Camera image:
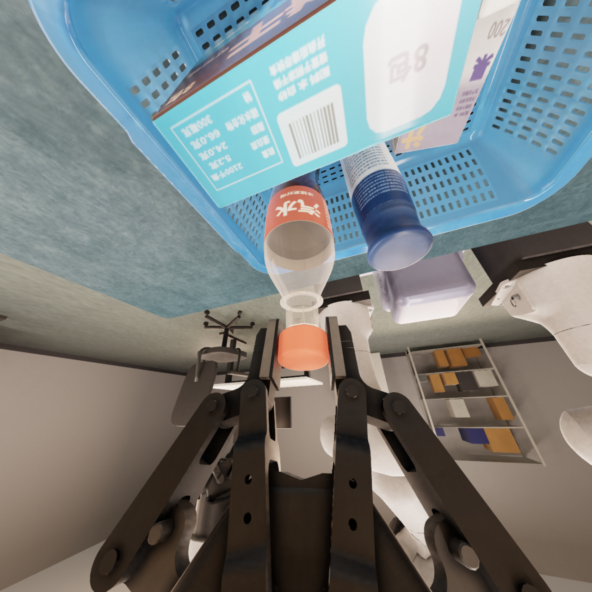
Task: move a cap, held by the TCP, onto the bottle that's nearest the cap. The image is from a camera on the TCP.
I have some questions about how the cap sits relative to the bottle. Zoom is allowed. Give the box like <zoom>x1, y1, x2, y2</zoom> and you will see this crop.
<zoom>250, 270, 370, 390</zoom>
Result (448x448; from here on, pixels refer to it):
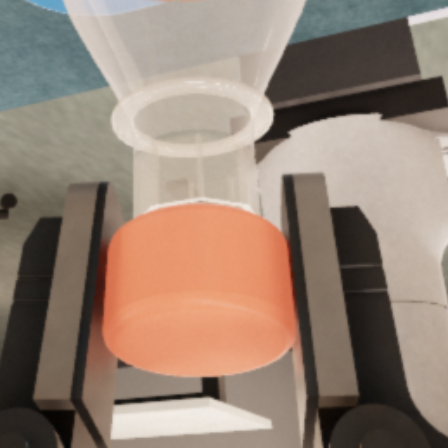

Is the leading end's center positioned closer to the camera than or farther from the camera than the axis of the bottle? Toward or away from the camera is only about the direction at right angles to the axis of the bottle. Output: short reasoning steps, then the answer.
Leading end at (197, 246), bottle at (197, 221)
Gap along the axis ≈ 9.9 mm
Pushed straight on, it lands at (194, 191)
Its miss has a component of 30.3 px closer to the camera
Scale that way ≈ 2.02 px/mm
Offset = 30.3 / 2.02 = 15.0 mm
So: Closer

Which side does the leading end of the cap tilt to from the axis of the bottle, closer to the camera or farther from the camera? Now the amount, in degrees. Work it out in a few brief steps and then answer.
If it were straight, the cap would be seen about 72° from end-on
It's seen about 61° from end-on
Its rear end leans 72 - 61 = 11° closer to the camera, so its leading end points farther from the camera
So: Farther, 11 deg

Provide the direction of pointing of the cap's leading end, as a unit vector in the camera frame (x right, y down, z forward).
[0.00, -0.76, 0.65]

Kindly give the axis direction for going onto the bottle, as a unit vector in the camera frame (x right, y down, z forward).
[-0.03, -0.87, 0.50]

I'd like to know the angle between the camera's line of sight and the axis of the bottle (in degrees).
70 deg

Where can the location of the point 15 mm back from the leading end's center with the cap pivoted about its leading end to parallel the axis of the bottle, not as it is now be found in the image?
(202, 340)
